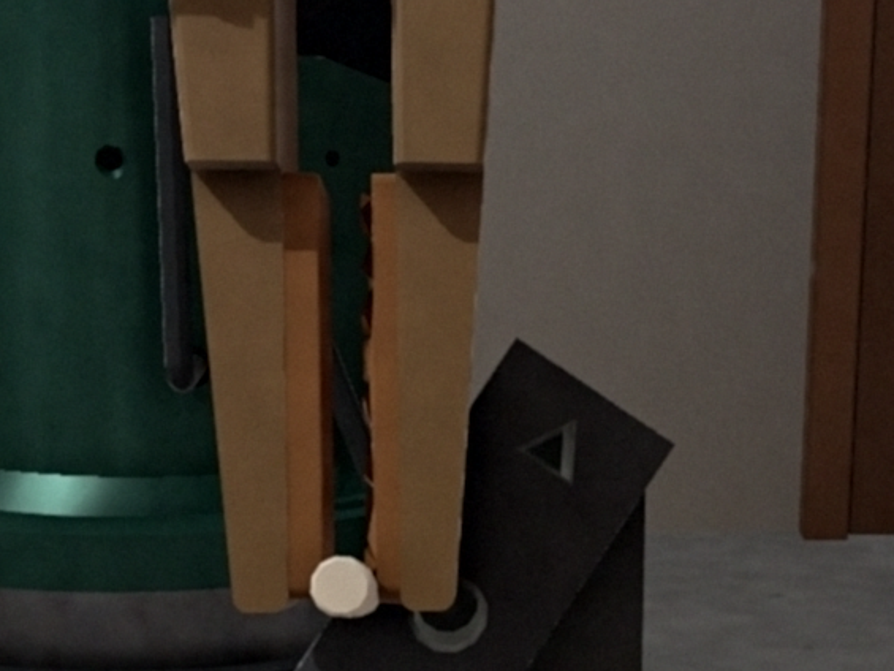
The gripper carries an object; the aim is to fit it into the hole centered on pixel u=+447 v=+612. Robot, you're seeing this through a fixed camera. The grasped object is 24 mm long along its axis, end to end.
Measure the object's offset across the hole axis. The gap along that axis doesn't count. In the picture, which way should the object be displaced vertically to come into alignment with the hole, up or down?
Down
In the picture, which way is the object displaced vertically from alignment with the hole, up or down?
Up
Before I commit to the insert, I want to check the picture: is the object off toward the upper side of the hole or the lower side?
It's off toward the upper side in the picture.
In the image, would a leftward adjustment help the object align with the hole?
No
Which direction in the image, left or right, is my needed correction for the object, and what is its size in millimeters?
Right, 8.2 mm
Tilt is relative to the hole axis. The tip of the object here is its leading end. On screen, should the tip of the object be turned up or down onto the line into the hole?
up
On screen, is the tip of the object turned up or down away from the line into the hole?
down
